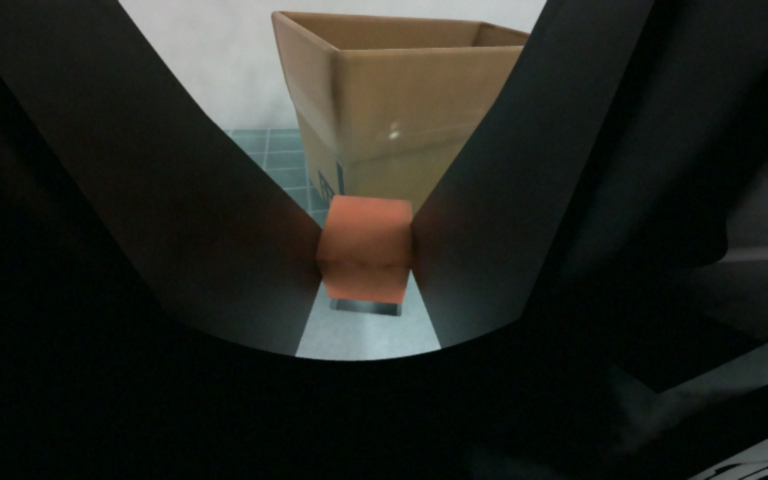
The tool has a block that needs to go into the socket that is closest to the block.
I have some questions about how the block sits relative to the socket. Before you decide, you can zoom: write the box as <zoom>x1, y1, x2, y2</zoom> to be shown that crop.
<zoom>290, 160, 460, 330</zoom>
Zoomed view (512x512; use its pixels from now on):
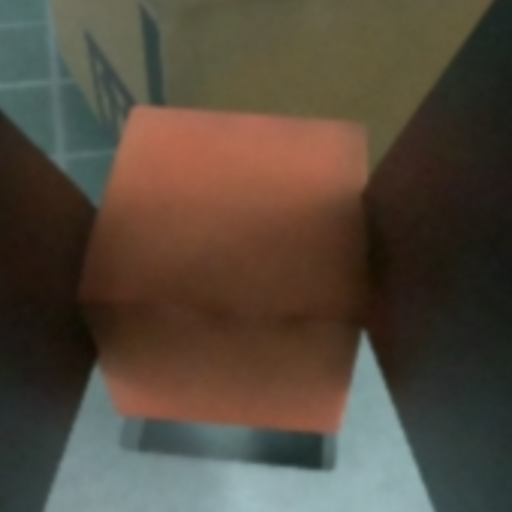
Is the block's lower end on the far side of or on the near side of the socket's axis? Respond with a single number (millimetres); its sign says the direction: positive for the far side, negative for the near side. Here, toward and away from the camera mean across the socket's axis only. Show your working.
Leading end at [239, 329], socket at [239, 365]
Gap along the axis ≈ 12.6 mm
Pushed straight in, it lands at [237, 366]
Its miss has a component of 1.0 px to the near side
Scale that way ≈ 4.71 px/mm
Offset = 1.0 / 4.71 = 0.2 mm
Final answer: -0.2
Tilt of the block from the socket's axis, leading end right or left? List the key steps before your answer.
Leading end at [239, 329]
30 mm back along its center line: [234, 220]
If it were straight, that would be at [247, 211]
The difference has a component of 12.2 px left
At about 7.24 px/mm, that's 12.2 / 7.24 = 1.7 mm
Its rear end leans asin(1.7 / 30) = 3° that way, so its leading end points right
Final answer: right
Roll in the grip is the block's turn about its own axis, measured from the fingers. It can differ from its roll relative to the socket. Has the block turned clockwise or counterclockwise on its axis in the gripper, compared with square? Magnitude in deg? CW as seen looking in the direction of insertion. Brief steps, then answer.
Across its leading end, its midline runs from [137, 320] to [343, 337]
Square in the fingers, that would run from [135, 334] to [342, 324]
So it's rolled about 8° clockwise
Final answer: 8° clockwise
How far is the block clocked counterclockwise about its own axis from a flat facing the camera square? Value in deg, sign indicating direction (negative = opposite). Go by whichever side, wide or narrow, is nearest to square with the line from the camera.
-9
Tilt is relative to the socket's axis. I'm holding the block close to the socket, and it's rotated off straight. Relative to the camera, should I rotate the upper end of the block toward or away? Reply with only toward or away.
away
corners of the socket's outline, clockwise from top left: [159, 276], [340, 296], [335, 472], [116, 449]
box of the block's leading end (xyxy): [114, 240, 345, 436]
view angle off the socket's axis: 30°
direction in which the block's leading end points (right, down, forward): [-0.03, 0.60, 0.80]
